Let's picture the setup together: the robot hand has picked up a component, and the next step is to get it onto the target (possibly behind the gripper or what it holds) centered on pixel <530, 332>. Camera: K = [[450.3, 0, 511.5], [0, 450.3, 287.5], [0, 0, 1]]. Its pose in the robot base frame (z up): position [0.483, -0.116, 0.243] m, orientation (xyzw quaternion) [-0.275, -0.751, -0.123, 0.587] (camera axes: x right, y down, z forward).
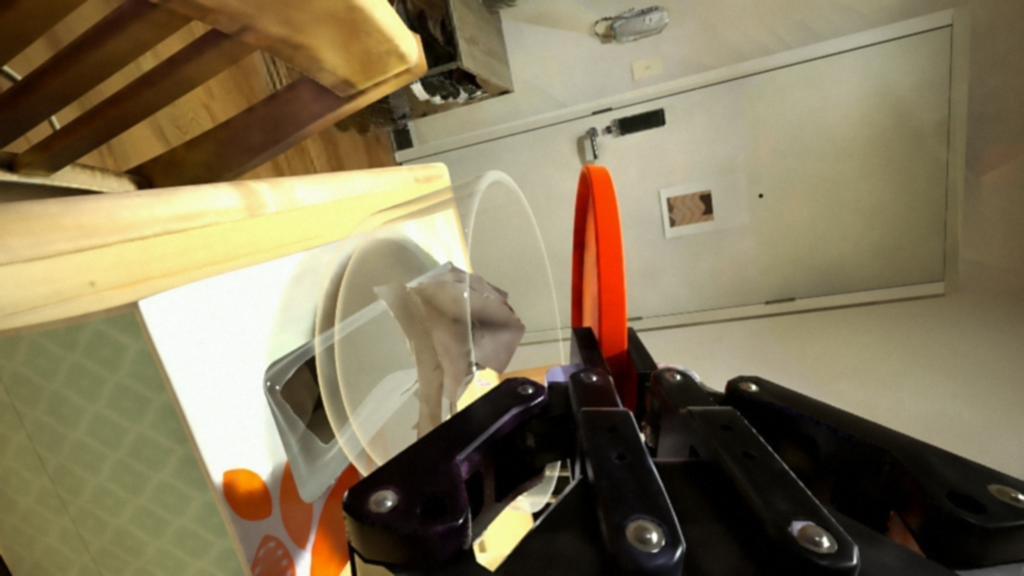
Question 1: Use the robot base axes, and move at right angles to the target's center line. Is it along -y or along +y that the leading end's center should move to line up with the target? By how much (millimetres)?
14 mm -y
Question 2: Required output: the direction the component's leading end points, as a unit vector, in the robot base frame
[0.10, -0.23, -0.97]
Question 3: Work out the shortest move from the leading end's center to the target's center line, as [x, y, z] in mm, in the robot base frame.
[17.0, -14.3, 0.0]
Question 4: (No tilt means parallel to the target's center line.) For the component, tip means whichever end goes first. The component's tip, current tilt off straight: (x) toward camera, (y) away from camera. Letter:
x
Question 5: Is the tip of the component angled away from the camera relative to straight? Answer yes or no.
no
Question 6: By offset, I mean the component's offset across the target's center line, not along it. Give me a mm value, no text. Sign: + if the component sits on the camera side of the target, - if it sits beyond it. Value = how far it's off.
-22
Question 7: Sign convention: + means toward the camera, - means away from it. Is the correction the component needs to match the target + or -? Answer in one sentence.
The correction is +.
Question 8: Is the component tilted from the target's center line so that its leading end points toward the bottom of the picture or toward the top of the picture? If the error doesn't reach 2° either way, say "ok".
up
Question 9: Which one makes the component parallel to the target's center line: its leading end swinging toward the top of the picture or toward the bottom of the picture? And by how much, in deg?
7° down
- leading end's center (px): [580, 328]
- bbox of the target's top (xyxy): [465, 171, 565, 512]
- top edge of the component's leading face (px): [578, 175]
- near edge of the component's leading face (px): [598, 333]
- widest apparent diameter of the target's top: 344 px
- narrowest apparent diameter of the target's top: 92 px
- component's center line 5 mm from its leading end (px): [590, 328]
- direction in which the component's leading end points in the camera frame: [-1.00, 0.00, 0.07]
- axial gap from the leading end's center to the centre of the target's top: 20 mm
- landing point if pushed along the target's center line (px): [541, 332]
